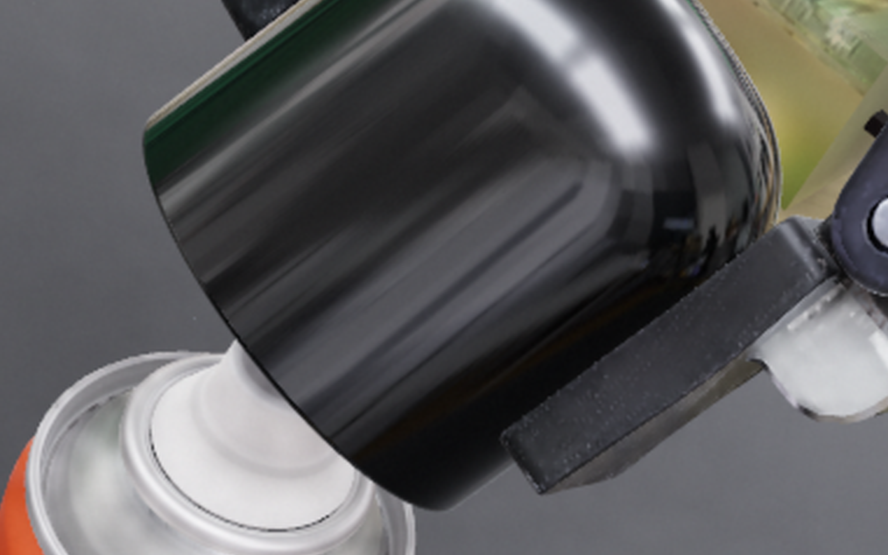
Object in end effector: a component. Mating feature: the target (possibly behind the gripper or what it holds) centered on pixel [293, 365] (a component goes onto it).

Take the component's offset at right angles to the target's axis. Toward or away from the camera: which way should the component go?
Away from the camera
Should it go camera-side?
No.
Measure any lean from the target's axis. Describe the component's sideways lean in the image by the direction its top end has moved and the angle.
Right, 26.8°
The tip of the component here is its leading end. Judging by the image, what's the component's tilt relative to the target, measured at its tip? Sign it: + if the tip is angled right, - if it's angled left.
-26.8°
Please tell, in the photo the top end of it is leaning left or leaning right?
right
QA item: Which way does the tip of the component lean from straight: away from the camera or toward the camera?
The tip leans 21.6° toward the camera.
